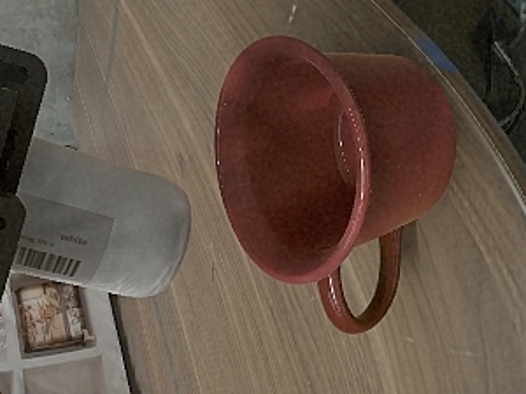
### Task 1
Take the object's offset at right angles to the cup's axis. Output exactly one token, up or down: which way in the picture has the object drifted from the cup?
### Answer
down
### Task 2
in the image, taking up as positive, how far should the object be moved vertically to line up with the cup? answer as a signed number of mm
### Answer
+22.8 mm
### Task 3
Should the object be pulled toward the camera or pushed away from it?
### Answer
pulled
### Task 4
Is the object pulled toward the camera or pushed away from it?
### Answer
pushed
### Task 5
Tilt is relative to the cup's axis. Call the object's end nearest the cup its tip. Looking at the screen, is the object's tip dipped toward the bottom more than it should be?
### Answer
Yes
